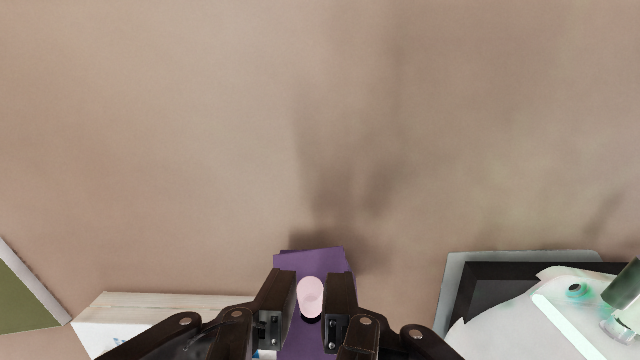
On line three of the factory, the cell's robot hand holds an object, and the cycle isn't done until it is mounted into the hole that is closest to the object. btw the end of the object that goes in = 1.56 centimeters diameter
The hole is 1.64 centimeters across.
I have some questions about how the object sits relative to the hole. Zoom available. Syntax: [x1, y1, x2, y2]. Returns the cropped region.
[250, 260, 350, 360]
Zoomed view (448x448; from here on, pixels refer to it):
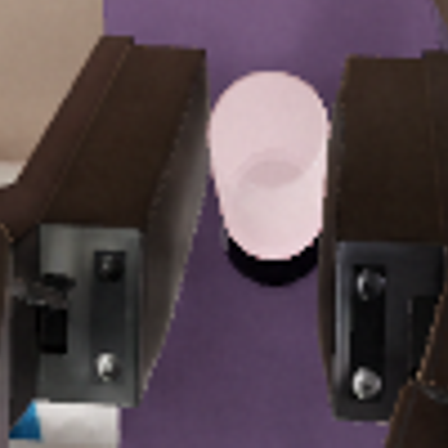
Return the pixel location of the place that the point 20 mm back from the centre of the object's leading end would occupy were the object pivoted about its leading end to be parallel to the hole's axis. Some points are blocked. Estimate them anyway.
[271, 158]
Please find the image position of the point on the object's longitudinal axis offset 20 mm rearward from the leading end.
[271, 160]
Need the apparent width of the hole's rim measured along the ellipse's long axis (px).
119
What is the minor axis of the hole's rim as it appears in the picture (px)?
110
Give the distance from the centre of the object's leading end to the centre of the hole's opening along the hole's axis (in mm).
2
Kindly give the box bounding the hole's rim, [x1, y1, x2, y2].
[220, 167, 331, 286]
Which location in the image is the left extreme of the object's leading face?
[222, 207]
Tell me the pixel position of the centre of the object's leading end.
[274, 202]
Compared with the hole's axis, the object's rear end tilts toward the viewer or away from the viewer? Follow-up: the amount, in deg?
1° toward
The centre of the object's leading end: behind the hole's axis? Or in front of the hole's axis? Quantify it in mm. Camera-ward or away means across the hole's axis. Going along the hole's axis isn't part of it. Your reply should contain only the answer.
2 mm behind
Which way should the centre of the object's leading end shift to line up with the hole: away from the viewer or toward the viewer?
Toward
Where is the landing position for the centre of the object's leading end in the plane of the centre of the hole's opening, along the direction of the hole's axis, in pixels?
[274, 207]
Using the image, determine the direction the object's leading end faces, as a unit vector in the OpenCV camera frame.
[0.00, 0.65, 0.76]
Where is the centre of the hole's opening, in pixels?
[275, 225]
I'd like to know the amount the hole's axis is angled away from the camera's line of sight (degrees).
15
